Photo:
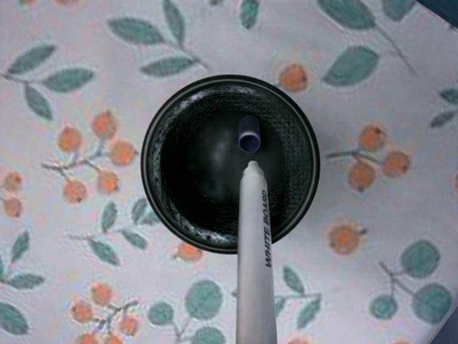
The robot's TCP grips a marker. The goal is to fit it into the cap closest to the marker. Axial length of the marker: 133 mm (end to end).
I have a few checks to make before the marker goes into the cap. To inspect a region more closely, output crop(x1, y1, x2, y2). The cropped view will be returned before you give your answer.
crop(190, 100, 290, 200)
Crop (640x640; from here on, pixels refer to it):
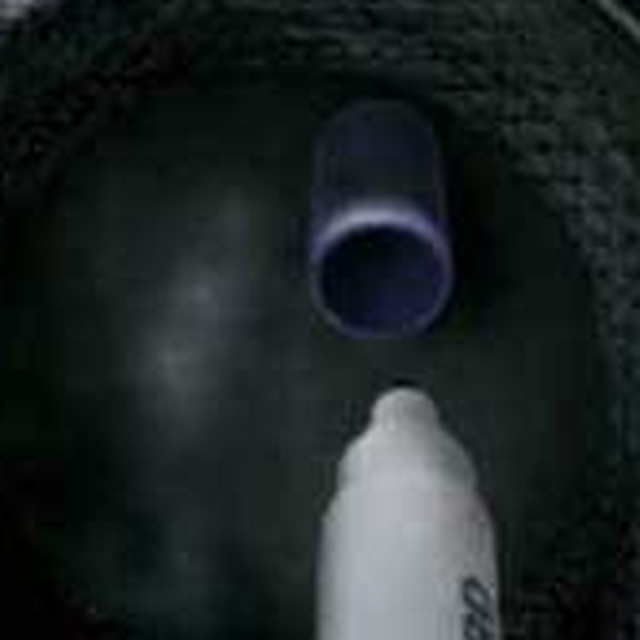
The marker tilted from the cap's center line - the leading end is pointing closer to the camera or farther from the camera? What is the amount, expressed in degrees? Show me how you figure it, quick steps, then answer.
If it were straight, the marker would be seen about 35° from end-on
It's seen about 32° from end-on
Its rear end leans 35 - 32 = 3° closer to the camera, so its leading end points farther from the camera
Final answer: 3° farther
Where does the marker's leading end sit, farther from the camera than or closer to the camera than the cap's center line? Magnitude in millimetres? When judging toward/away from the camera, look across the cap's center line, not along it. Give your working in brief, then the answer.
Leading end at [403, 383], cap at [380, 280]
Gap along the axis ≈ 23.0 mm
Pushed straight in, it lands at [398, 265]
Its miss has a component of 14.2 px closer to the camera
Scale that way ≈ 7.7 px/mm
Offset = 14.2 / 7.7 = 1.8 mm
Final answer: 1.8 mm closer
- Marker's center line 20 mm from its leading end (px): [405, 497]
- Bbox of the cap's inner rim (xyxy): [319, 228, 441, 331]
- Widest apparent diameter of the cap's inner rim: 122 px
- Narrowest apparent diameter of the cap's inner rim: 103 px
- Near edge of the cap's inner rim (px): [378, 227]
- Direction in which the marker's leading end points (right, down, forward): [0.05, -0.56, 0.82]
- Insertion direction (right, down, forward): [0.04, -0.60, 0.80]
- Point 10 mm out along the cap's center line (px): [381, 329]
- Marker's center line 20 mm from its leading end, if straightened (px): [409, 505]
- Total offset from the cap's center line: 2.7 mm
